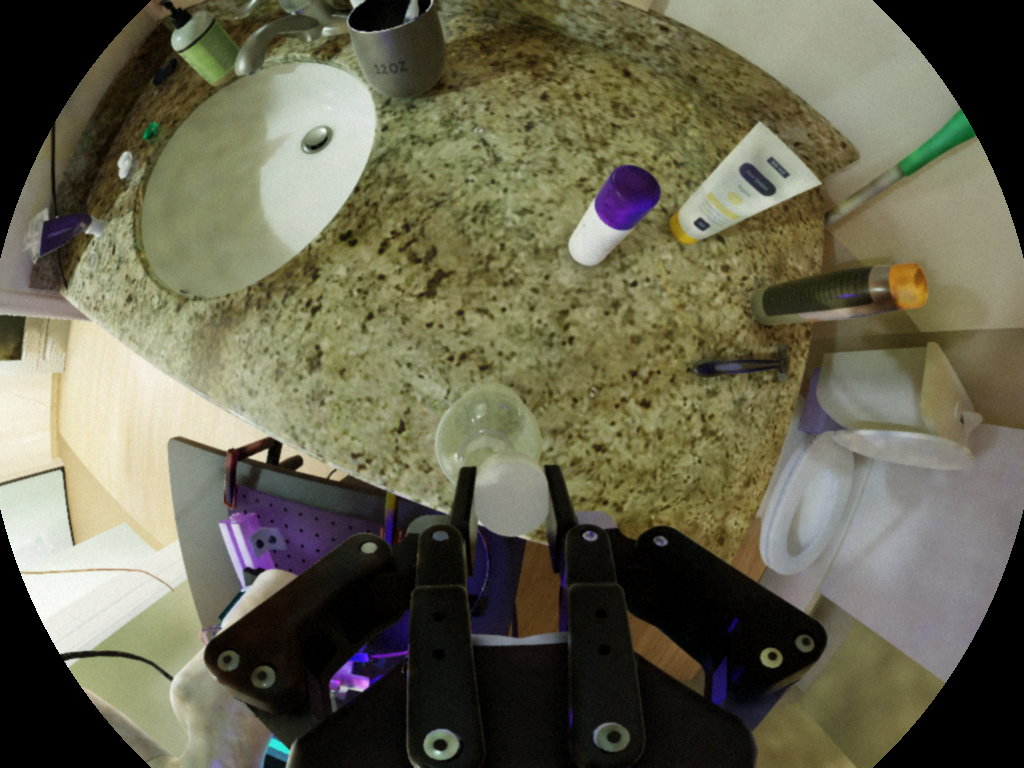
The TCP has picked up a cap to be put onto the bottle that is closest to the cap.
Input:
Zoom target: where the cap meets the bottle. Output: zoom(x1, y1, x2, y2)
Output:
zoom(430, 380, 600, 550)
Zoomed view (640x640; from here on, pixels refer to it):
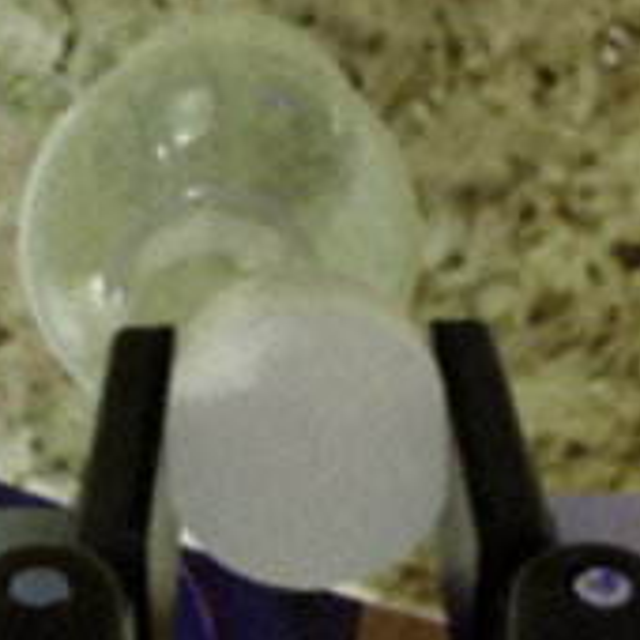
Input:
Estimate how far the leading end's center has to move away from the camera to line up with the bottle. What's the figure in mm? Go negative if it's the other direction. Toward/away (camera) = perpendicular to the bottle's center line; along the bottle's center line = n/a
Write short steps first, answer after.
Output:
Leading end at (301,398), bottle at (212,329)
Gap along the axis ≈ 17.9 mm
Pushed straight on, it lands at (295,349)
Its miss has a component of 19.7 px farther from the camera
Scale that way ≈ 8.3 px/mm
Offset = 19.7 / 8.3 = 2.4 mm
Final answer: -2.4
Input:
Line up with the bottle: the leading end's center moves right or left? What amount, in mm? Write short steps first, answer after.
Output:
Leading end at (301,398), bottle at (212,329)
Gap along the axis ≈ 17.9 mm
Pushed straight on, it lands at (295,349)
Its miss has a component of 83.5 px right
Scale that way ≈ 8.73 px/mm
Offset = 83.5 / 8.73 = 9.6 mm
Final answer: Left, 9.6 mm
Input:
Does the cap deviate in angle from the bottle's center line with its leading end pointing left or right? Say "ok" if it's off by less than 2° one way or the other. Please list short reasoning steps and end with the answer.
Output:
Leading end at (301,398)
10 mm back along its center line: (305,429)
If it were straight, that would be at (305,432)
The difference has a component of 0.5 px right
At about 10.51 px/mm, that's 0.5 / 10.51 = 0.0 mm
Its rear end leans asin(0.0 / 10) = 0° that way
Final answer: ok
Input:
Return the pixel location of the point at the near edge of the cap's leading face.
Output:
(301,266)
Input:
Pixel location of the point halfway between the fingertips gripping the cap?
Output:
(304,406)
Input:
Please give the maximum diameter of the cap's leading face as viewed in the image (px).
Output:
273 px
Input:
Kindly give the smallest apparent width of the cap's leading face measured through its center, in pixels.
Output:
255 px
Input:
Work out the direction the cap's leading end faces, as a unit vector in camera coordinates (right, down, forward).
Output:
[-0.05, -0.02, 1.00]
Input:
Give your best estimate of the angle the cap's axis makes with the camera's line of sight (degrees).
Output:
17°
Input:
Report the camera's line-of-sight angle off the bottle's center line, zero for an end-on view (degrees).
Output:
16°
